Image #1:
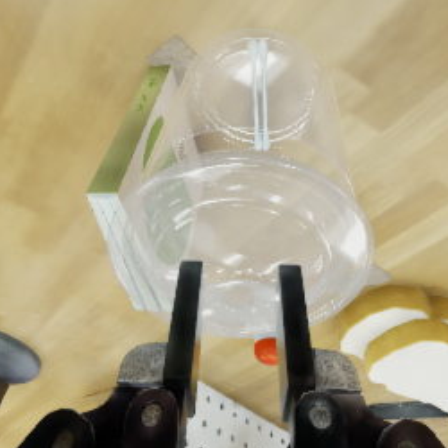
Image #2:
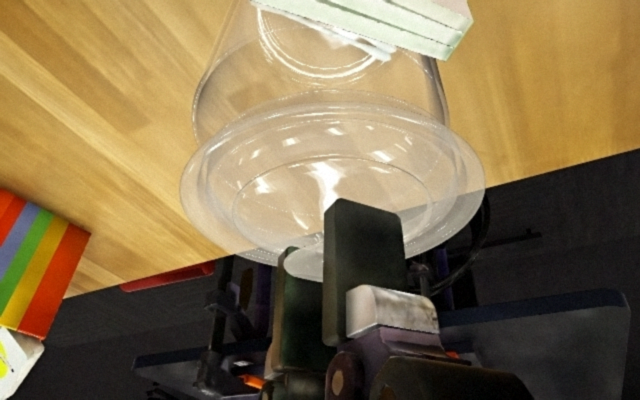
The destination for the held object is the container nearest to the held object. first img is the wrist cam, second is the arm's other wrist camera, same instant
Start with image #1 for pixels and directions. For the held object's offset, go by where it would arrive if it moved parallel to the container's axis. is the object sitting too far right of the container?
no

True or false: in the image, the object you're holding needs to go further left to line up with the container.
False

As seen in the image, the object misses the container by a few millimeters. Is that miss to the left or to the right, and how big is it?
To the left, 1.0 mm

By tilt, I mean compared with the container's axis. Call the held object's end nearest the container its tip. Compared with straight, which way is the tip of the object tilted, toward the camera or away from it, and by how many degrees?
Away from the camera, 6°

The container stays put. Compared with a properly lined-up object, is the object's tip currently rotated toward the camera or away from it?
The tip is rotated 6° away from the camera.

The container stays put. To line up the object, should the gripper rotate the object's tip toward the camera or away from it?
Rotate the tip 6° toward the camera.

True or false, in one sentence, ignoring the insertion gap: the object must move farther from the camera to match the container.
True, it must move farther from the camera.

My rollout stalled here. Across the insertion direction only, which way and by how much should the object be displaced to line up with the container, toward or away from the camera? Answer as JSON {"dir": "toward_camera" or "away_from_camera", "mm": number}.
{"dir": "away_from_camera", "mm": 4.7}

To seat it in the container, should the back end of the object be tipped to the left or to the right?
left

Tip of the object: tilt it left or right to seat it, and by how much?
Right by 3°

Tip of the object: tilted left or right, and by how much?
Left by 3°
